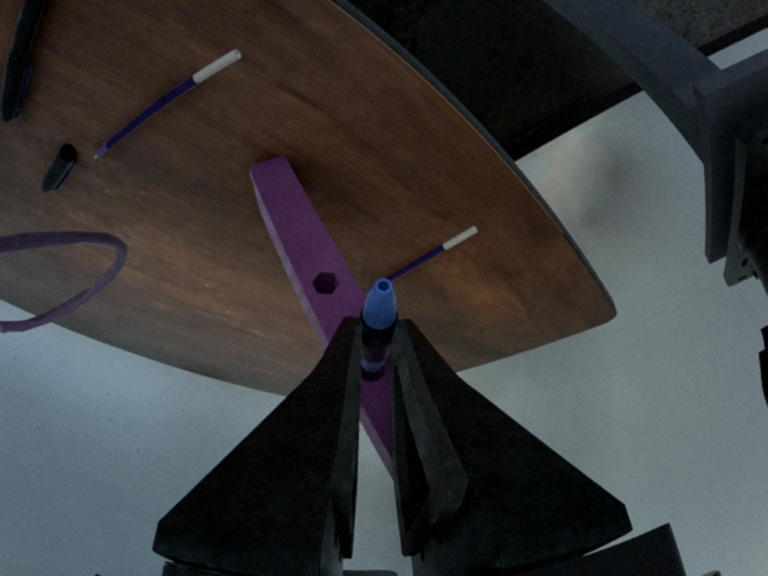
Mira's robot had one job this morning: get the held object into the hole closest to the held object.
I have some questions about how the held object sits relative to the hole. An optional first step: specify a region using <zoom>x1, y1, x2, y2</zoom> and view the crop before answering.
<zoom>320, 310, 420, 410</zoom>
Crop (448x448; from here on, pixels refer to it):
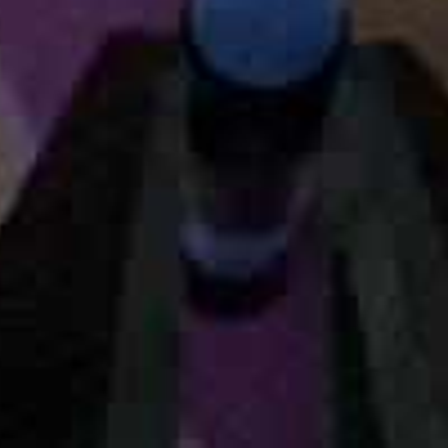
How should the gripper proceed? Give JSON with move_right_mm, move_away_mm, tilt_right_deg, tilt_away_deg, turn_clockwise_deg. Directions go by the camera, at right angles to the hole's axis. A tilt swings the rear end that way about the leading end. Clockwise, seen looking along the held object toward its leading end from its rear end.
{"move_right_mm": -0.2, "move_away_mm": -2.0, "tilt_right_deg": 0, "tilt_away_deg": -1, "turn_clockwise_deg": 0}
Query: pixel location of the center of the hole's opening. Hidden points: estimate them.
(227, 252)
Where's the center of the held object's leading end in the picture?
(233, 228)
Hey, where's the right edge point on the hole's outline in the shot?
(298, 261)
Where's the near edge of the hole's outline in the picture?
(218, 320)
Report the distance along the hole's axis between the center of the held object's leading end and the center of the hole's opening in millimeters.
0 mm
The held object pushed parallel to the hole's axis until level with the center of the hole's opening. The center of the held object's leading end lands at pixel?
(233, 230)
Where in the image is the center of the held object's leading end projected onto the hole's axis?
(227, 250)
